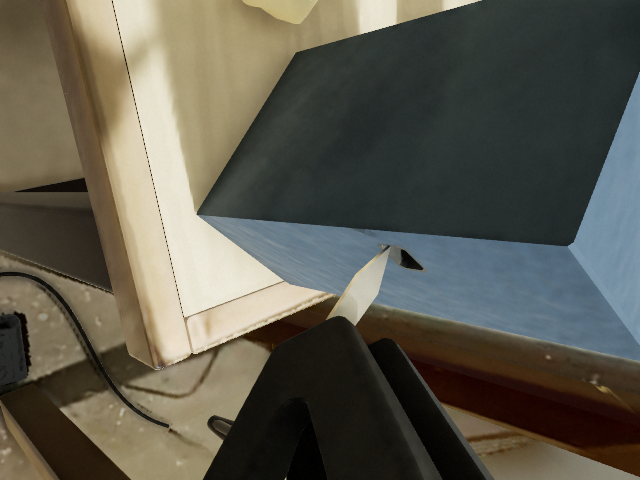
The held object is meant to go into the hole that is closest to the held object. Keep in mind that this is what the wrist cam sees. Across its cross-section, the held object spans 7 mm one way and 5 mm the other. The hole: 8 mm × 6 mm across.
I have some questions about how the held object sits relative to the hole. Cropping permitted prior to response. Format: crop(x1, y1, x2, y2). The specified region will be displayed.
crop(300, 180, 470, 350)
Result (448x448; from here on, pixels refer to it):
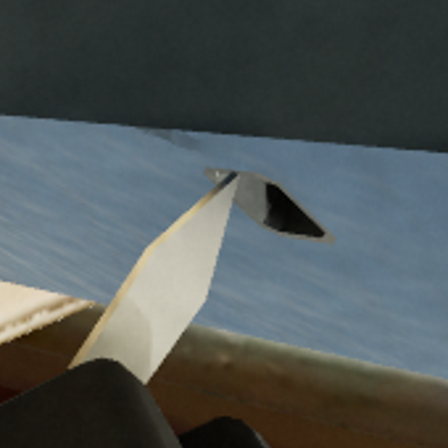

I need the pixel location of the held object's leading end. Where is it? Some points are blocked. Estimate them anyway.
(236,173)

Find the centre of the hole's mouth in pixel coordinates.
(269,206)

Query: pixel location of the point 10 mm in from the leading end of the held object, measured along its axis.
(156,295)

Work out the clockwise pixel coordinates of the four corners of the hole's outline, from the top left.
(207,172), (270,179), (332,239), (269,230)

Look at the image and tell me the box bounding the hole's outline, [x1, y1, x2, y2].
[207, 172, 332, 239]

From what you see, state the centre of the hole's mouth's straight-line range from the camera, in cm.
11.1 cm

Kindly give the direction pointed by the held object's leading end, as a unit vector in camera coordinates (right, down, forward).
[0.55, -0.80, 0.25]

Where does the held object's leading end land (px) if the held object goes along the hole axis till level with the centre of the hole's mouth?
(242,161)

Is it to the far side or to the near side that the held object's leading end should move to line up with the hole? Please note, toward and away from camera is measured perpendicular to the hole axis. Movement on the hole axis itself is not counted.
Far side

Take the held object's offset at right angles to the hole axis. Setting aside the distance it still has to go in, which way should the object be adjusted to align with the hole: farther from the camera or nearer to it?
Farther

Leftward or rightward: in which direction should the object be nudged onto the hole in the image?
Rightward

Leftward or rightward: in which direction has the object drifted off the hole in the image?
Leftward

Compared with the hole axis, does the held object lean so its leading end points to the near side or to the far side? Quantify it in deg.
1.7° to the near side

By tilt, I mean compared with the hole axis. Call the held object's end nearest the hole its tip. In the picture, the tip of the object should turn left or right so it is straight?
left

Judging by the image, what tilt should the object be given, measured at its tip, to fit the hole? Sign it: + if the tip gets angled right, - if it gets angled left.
-6.5°

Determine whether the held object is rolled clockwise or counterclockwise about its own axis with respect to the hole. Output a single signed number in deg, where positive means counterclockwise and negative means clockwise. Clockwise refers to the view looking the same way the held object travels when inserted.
0.5
